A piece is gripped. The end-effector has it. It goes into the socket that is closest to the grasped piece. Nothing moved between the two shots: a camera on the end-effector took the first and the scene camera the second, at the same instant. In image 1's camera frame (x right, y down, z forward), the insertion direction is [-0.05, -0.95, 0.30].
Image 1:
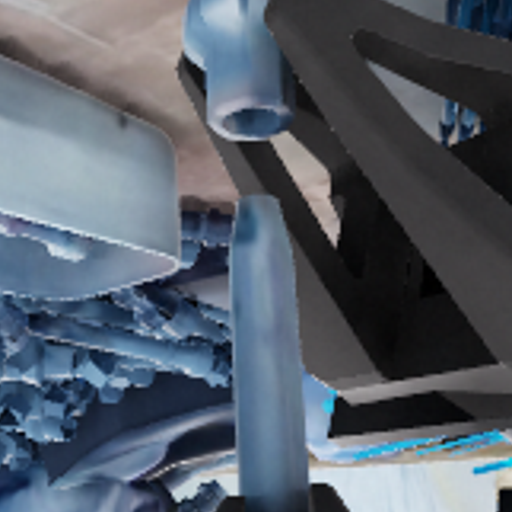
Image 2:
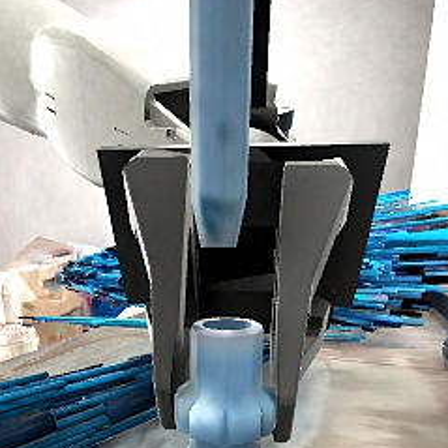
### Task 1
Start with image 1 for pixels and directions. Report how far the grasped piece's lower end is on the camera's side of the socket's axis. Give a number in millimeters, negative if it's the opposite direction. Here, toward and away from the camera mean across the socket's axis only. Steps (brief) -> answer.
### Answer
Image 1: leading end at (257, 201), socket at (252, 122)
Image 2: leading end at (218, 246), socket at (226, 324)
Let g be the gap along the axis, d the offset away from image 1's camera, and s the offset to the right in image 1
s ≈ 0.0 mm
In image 1 it looks 12.8 mm out along the axis: 0.89 g + 0.46 d = 12.8
In image 2 it looks -1.8 mm across the axis (right is positive): 0.74 d - 0.67 s = -1.8
Solving: g = 15.6 mm, d = -2.4 mm
Final answer: 2.4
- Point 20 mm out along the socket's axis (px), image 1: (258, 231)
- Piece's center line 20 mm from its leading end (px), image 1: (264, 321)
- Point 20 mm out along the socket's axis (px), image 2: (227, 223)
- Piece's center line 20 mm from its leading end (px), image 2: (219, 131)
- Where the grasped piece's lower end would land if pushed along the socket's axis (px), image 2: (218, 326)
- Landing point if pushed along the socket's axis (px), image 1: (251, 115)
